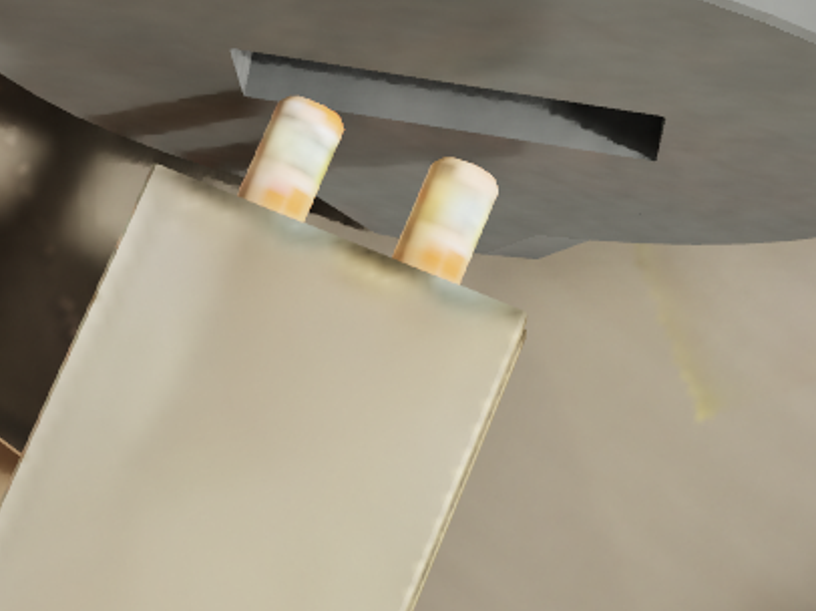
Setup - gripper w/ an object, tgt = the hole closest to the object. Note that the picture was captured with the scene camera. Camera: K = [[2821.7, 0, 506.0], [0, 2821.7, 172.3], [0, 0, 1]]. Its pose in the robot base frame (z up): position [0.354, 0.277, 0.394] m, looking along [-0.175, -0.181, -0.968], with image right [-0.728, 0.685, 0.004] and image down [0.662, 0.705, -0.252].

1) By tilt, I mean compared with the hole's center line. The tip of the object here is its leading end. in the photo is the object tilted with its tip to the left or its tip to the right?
right
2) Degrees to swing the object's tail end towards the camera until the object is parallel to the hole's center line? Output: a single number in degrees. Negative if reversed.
1
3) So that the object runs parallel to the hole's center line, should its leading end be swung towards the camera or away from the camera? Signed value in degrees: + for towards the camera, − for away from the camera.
-1
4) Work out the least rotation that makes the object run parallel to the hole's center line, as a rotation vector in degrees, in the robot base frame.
[0, 0, 13]
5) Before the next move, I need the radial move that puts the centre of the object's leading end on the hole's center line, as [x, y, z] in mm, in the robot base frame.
[-3.6, 4.7, 0.2]
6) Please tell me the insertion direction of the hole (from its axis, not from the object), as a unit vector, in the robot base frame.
[-0.79, -0.61, 0.00]
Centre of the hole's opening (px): (448, 106)
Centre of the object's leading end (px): (391, 138)
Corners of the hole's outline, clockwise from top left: (229, 47), (666, 116), (656, 161), (243, 96)
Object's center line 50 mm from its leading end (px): (219, 535)
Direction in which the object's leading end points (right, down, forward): [0.38, -0.90, 0.23]
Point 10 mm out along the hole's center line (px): (434, 187)
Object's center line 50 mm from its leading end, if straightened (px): (315, 562)
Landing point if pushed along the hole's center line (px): (398, 98)
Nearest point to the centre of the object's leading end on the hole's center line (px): (441, 146)
